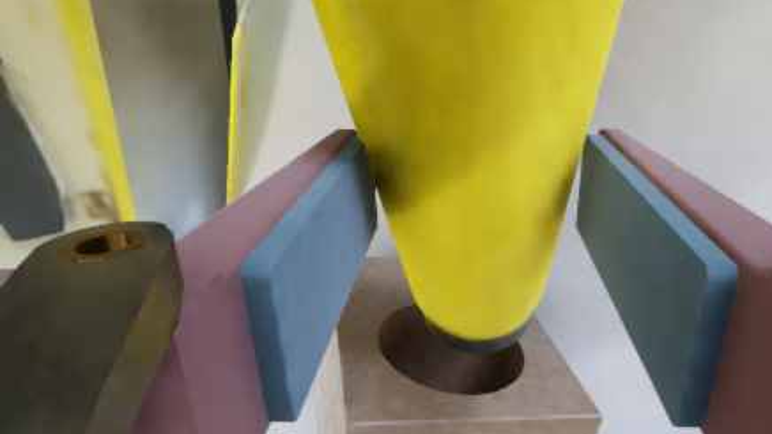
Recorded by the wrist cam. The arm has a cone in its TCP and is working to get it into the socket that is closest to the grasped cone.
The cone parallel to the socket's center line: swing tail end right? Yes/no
Yes
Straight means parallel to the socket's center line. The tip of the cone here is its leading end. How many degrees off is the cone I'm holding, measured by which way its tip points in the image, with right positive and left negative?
10°
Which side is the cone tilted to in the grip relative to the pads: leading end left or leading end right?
Right
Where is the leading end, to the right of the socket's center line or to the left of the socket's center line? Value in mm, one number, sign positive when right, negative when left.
5
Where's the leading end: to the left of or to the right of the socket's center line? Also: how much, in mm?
Right, 5 mm
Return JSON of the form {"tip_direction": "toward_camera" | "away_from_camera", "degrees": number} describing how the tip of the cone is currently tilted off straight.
{"tip_direction": "away_from_camera", "degrees": 26}
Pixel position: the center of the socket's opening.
[451, 343]
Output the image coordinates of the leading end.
[478, 304]
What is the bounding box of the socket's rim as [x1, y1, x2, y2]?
[377, 303, 524, 395]
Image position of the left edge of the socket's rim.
[379, 325]
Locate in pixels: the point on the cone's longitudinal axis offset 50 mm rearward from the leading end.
[473, 173]
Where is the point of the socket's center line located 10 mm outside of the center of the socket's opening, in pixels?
[458, 315]
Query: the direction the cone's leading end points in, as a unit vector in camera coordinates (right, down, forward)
[0.05, 0.65, 0.75]
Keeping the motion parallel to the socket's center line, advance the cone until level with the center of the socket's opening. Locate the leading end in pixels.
[467, 346]
